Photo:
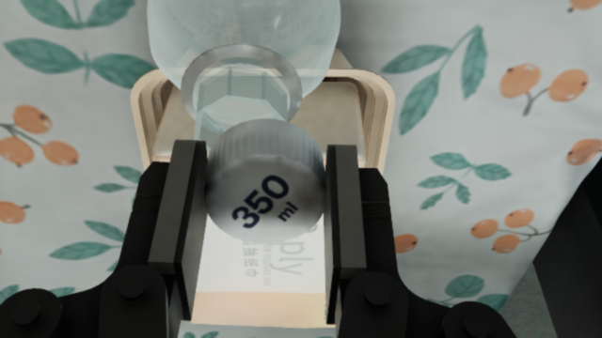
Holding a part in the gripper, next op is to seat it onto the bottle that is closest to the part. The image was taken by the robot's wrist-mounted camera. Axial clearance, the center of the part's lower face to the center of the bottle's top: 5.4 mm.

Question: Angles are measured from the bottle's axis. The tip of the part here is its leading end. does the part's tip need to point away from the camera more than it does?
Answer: no

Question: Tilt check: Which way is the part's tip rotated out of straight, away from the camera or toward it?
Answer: The tip is rotated 7° away from the camera.

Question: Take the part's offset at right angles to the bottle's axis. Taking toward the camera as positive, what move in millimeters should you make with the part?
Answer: 7 mm

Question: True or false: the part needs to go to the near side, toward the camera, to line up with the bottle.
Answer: True

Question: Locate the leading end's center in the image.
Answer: (265, 165)

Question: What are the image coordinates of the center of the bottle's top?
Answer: (240, 131)

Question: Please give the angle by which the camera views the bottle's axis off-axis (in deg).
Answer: 44

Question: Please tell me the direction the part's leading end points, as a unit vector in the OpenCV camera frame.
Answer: [-0.04, -0.63, 0.77]

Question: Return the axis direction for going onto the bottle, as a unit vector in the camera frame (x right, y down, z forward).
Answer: [-0.03, -0.73, 0.69]

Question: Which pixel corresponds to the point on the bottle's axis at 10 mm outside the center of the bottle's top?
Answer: (239, 159)

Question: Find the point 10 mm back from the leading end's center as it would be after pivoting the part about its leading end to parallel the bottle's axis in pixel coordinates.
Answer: (265, 195)

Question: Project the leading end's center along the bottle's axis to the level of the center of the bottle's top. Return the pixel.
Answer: (265, 150)
